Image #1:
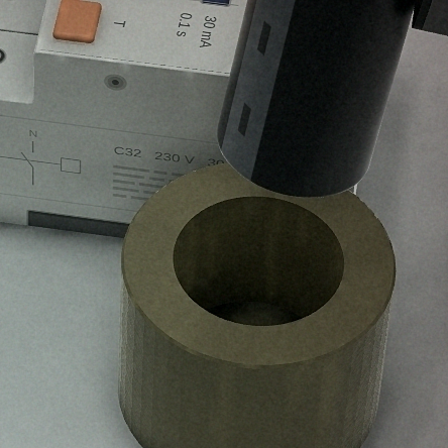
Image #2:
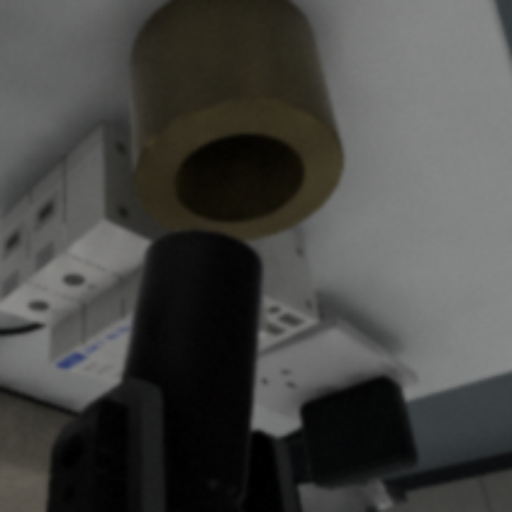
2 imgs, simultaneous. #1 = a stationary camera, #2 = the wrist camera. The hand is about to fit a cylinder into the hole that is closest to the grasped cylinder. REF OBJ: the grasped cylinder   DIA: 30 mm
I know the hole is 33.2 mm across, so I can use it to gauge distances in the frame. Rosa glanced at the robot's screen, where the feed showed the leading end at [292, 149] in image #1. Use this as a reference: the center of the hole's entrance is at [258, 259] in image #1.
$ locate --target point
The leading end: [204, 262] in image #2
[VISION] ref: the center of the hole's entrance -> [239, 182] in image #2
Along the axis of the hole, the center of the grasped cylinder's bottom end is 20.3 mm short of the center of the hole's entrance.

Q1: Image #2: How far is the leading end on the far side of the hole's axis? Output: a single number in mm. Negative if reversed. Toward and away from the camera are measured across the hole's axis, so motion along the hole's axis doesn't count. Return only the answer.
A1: +4.1
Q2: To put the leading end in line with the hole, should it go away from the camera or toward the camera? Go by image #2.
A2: Toward
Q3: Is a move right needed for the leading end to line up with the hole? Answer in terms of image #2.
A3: Yes
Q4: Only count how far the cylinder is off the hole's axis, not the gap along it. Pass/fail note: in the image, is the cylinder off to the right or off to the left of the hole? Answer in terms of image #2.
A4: Off to the left
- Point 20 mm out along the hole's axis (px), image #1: [264, 190]
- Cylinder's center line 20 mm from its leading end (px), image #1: [313, 68]
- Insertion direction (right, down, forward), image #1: [0.00, 0.66, 0.75]
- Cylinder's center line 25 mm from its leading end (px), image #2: [192, 354]
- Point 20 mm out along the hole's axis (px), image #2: [248, 246]
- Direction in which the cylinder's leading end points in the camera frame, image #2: [0.10, -0.90, 0.42]
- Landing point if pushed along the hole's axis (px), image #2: [197, 197]
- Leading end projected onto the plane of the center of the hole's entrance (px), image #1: [286, 220]
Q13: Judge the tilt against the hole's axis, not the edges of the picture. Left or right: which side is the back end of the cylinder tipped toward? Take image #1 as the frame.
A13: Right
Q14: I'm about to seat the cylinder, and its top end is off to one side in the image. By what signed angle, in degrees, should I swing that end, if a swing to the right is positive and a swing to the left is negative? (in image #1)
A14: -7°
